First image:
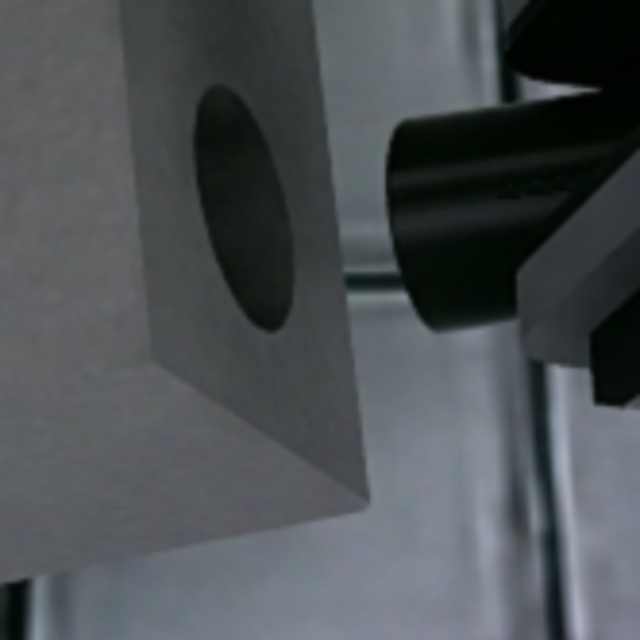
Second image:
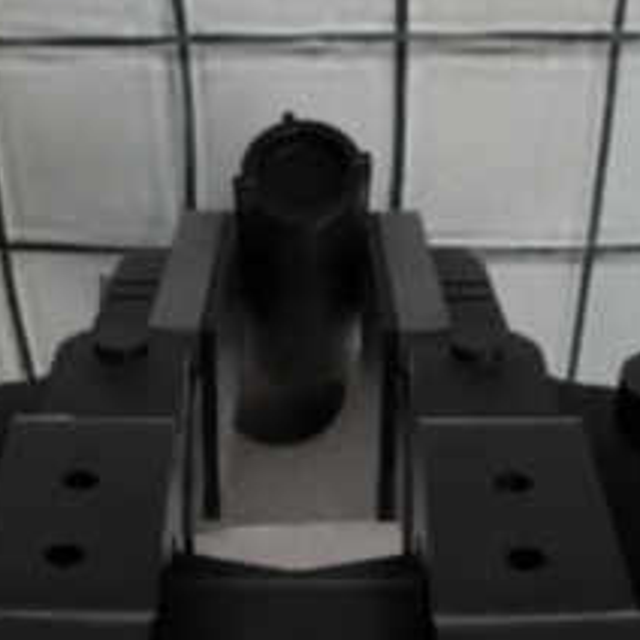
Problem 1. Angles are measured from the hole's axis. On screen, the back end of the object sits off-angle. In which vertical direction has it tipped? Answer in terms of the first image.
Down

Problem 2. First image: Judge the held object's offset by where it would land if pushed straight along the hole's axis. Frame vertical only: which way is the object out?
Toward the bottom

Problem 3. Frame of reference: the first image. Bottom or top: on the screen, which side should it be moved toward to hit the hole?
top
